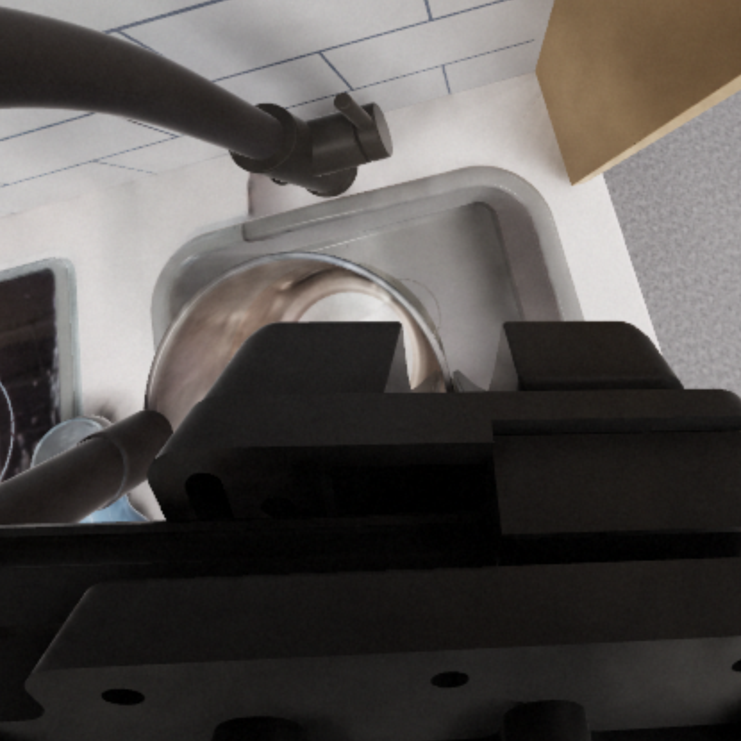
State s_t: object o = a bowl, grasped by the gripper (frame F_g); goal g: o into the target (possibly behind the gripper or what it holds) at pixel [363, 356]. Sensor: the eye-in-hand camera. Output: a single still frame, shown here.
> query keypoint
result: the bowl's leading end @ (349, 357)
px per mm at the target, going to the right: 1.7

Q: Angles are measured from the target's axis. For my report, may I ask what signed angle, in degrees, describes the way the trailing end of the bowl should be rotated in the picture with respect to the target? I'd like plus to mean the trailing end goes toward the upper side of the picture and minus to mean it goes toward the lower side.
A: +4.8°

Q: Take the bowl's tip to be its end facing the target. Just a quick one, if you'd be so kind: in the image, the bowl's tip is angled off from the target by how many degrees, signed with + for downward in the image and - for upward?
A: -4.8°

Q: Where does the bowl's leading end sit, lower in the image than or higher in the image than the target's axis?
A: higher
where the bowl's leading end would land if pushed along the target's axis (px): (363, 346)
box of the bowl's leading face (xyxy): [273, 275, 429, 443]
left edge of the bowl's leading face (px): (273, 355)
